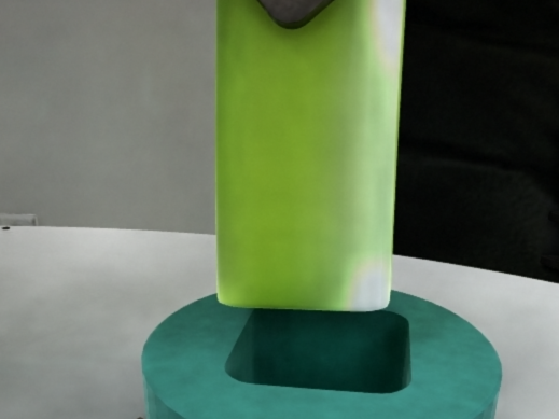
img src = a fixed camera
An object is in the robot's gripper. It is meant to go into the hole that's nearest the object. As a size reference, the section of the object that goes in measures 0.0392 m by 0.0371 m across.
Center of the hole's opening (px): [325, 341]
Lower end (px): [311, 293]
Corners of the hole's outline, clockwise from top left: [257, 300], [408, 312], [414, 397], [215, 380]
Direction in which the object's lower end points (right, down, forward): [-0.02, 0.98, 0.20]
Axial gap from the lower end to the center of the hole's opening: 6 mm
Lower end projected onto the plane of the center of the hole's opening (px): [310, 318]
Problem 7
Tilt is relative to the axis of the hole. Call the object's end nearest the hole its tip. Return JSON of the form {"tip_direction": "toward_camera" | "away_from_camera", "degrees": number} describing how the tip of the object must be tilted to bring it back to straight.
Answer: {"tip_direction": "away_from_camera", "degrees": 12}
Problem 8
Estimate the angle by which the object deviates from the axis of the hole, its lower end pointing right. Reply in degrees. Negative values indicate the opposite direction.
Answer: +2
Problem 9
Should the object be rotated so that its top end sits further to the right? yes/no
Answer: yes
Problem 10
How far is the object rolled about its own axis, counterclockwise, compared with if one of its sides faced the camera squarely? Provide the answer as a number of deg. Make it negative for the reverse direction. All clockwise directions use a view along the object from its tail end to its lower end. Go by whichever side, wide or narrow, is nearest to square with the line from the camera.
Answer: -8
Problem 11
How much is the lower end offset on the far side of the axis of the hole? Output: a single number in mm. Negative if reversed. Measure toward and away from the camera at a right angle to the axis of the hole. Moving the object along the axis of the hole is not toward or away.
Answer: +12
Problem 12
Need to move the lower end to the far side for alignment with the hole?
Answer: No
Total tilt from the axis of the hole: 12°
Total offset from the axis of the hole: 12 mm
